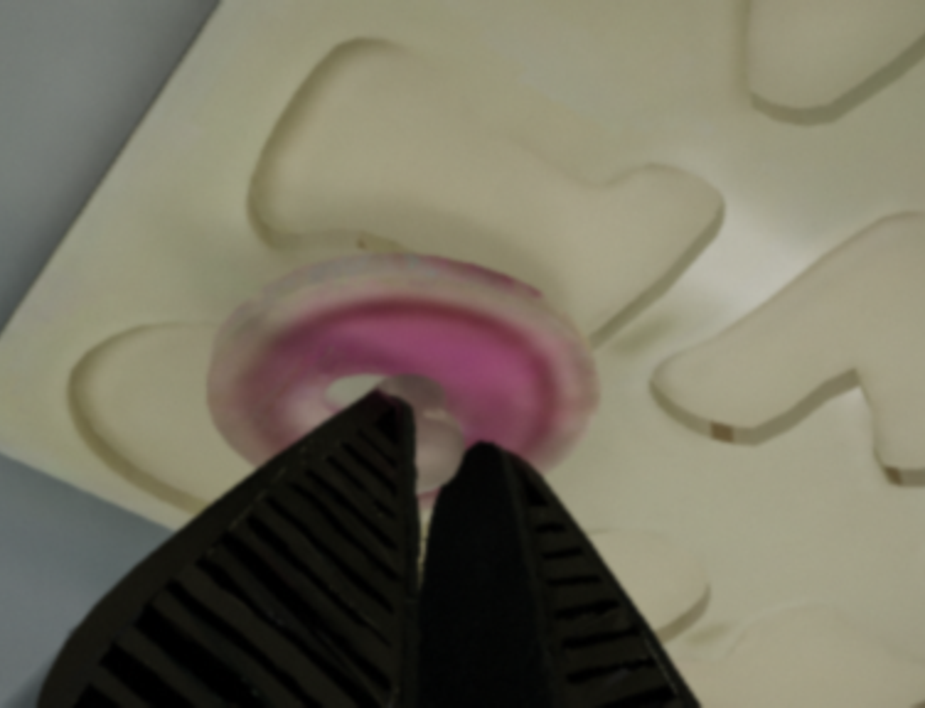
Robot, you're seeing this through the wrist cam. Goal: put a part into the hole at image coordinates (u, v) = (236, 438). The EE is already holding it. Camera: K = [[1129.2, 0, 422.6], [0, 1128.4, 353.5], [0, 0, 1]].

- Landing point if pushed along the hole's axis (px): (410, 336)
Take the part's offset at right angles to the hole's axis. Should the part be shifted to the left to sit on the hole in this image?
Yes
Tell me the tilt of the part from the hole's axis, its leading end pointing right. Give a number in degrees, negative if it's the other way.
-10
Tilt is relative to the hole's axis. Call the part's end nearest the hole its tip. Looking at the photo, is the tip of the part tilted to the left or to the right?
To the left.
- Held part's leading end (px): (403, 389)
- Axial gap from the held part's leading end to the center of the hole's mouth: 8.4 mm
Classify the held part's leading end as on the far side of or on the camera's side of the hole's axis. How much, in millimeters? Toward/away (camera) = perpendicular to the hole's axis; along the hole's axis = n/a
Camera's side, 25.3 mm
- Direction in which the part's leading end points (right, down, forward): [-0.09, -0.74, 0.66]
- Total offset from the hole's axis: 31.5 mm
